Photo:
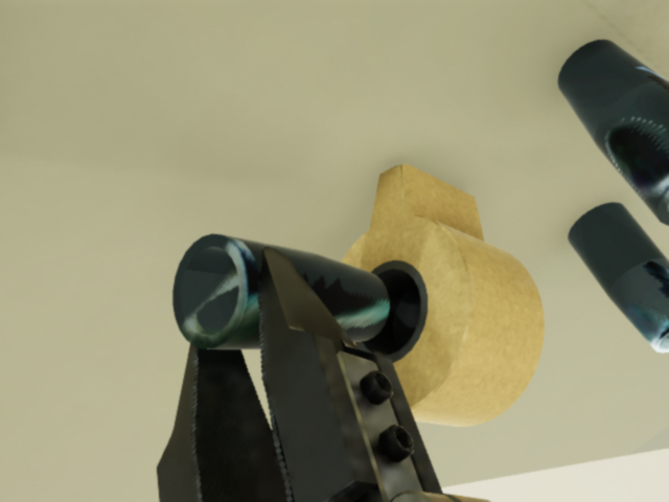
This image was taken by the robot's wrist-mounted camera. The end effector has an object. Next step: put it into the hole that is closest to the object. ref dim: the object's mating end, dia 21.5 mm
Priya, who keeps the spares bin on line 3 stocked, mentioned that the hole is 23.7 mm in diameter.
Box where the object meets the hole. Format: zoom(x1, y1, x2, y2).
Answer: zoom(100, 100, 500, 500)
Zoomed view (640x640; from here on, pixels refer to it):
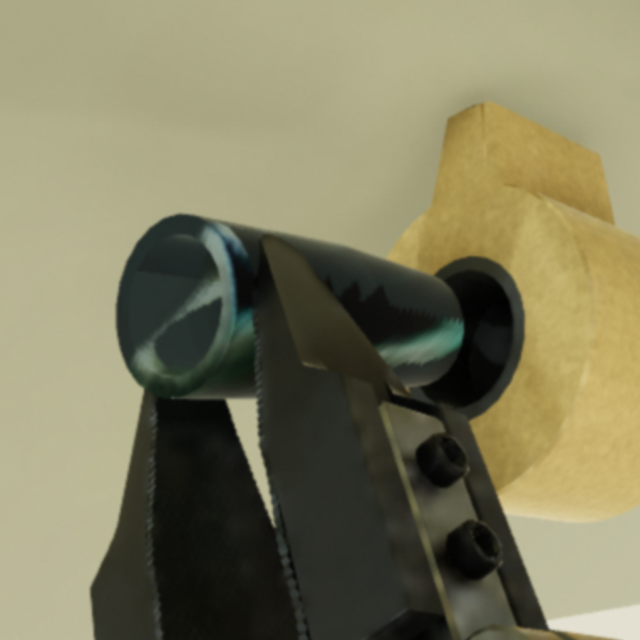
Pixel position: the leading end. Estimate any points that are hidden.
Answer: [416, 329]
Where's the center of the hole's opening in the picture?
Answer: [460, 338]
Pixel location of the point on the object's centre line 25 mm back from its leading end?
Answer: [315, 319]
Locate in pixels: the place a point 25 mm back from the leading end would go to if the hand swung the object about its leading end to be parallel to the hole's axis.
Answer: [298, 296]
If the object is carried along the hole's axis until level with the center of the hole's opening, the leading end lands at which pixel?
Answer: [449, 338]
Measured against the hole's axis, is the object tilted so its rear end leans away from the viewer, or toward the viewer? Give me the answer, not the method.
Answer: Toward
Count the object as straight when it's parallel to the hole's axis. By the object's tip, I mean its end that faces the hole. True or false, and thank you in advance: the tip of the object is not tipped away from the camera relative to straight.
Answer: False
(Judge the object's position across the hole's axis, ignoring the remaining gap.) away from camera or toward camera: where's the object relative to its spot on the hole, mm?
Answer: away from camera, 2.4 mm
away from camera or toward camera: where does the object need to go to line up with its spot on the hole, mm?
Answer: toward camera, 2.4 mm
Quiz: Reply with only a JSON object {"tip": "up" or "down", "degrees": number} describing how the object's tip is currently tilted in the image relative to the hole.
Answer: {"tip": "up", "degrees": 6}
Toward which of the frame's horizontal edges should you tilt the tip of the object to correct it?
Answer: Toward the bottom edge
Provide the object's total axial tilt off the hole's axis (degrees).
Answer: 13
